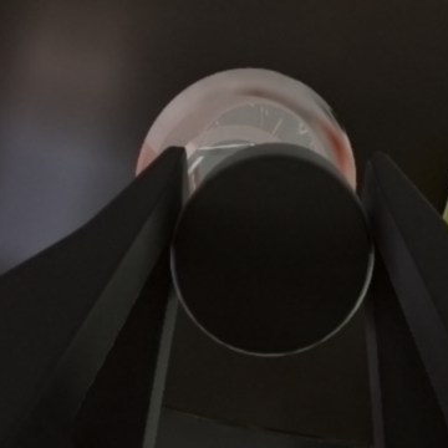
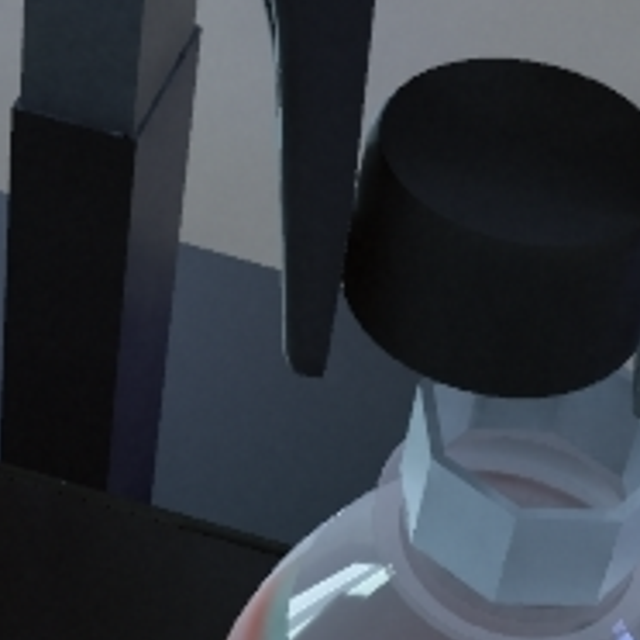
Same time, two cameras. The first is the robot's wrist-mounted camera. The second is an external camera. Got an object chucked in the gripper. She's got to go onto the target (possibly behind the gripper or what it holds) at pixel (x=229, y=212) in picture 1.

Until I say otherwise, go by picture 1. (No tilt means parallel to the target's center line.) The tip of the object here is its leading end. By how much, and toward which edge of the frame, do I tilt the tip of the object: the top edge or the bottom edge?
4° toward the bottom edge
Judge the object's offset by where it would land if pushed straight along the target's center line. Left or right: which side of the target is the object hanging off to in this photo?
right
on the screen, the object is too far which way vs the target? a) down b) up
a
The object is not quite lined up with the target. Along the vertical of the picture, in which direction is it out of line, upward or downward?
Downward
